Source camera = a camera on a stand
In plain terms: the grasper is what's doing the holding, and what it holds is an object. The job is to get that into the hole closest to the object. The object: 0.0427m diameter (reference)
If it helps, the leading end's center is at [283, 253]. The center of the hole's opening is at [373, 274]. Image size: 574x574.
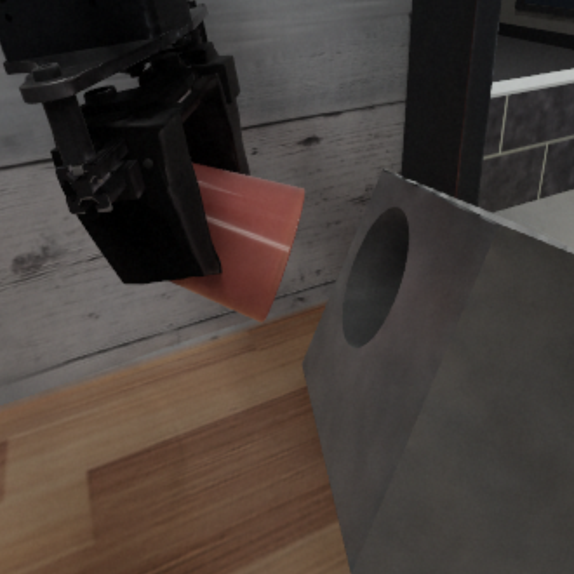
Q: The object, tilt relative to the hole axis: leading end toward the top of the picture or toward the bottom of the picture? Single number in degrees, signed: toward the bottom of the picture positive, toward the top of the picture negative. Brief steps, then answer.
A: Leading end at [283, 253]
20 mm back along its center line: [223, 233]
If it were straight, that would be at [224, 231]
The difference has a component of 2.9 px toward the bottom of the picture
At about 3.28 px/mm, that's 2.9 / 3.28 = 0.9 mm
Its rear end leans asin(0.9 / 20) = 3° that way, so its leading end points toward the top of the picture
=> -3
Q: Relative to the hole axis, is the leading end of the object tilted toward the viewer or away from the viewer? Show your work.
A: If it were straight, the object would be seen about 79° from end-on
It's seen about 85° from end-on
Its rear end leans 85 - 79 = 6° away from the viewer, so its leading end points toward the viewer
=> toward
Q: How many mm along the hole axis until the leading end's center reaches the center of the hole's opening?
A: 29.7 mm
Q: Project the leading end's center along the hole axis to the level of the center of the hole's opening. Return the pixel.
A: [369, 286]
